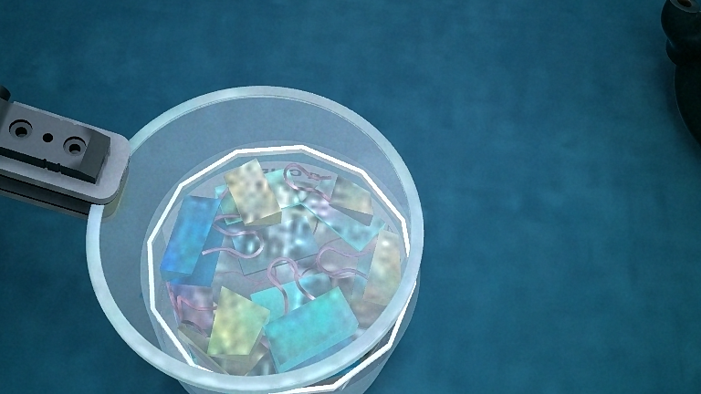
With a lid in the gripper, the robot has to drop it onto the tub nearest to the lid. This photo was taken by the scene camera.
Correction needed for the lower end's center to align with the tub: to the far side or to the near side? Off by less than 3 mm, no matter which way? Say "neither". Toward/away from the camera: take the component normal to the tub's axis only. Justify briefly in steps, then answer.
Lower end at [257, 232], tub at [281, 264]
Gap along the axis ≈ 38.6 mm
Pushed straight on, it lands at [255, 275]
Its miss has a component of 12.2 px to the near side
Scale that way ≈ 2.69 px/mm
Offset = 12.2 / 2.69 = 4.5 mm
=> far side
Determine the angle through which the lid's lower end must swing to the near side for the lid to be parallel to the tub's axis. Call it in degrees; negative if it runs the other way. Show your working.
If it were straight, the lid would be seen about 23° from end-on
It's seen about 26° from end-on
Its top leans 26 - 23 = 3° to the far side, so its lower end points to the near side
=> -3
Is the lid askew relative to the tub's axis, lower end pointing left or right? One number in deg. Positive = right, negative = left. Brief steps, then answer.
Lower end at [257, 232]
10 mm back along its center line: [255, 217]
If it were straight, that would be at [257, 219]
The difference has a component of 2.7 px left
At about 3.36 px/mm, that's 2.7 / 3.36 = 0.8 mm
Its top leans asin(0.8 / 10) = 5° that way, so its lower end points right
=> 5
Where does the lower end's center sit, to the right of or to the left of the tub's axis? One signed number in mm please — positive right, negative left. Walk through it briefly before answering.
Lower end at [257, 232], tub at [281, 264]
Gap along the axis ≈ 38.6 mm
Pushed straight on, it lands at [255, 275]
Its miss has a component of 24.8 px left
Scale that way ≈ 2.87 px/mm
Offset = 24.8 / 2.87 = 8.6 mm
=> -8.6
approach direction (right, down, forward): [-0.11, 0.42, 0.90]
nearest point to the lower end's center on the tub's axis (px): [286, 220]
